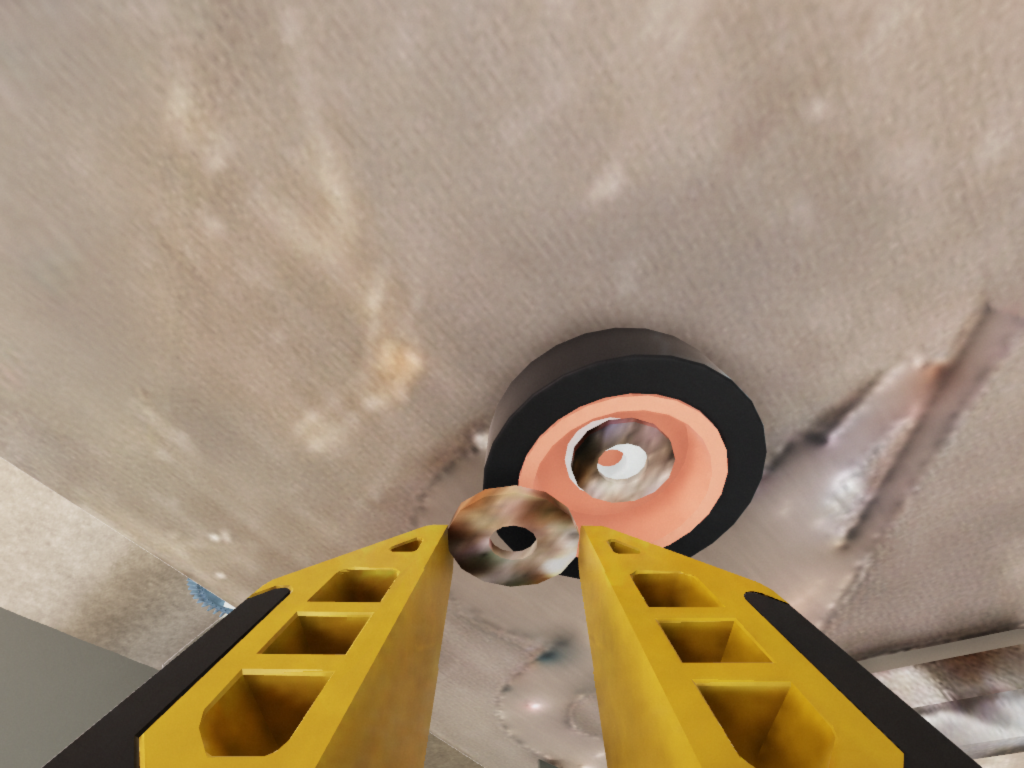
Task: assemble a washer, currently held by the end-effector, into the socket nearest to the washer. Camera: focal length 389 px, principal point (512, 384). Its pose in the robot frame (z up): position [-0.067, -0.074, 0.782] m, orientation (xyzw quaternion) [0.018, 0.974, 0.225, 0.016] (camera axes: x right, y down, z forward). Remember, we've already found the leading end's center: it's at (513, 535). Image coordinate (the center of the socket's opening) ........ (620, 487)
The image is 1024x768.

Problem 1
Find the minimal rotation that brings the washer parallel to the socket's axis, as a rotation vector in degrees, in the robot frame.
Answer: [0, 1, 0]
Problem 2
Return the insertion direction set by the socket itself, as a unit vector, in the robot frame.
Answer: [0.00, 0.00, -1.00]
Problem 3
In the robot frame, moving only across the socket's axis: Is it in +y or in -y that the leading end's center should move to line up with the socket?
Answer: -y
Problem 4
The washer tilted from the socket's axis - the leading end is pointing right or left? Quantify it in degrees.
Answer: left, 1°
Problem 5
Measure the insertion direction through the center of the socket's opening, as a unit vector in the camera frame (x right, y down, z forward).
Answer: [0.02, -0.44, 0.90]
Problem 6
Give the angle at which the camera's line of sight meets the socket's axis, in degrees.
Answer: 43°
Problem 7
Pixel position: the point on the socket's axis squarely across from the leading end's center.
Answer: (631, 519)
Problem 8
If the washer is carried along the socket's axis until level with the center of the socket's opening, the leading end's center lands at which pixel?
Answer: (513, 502)
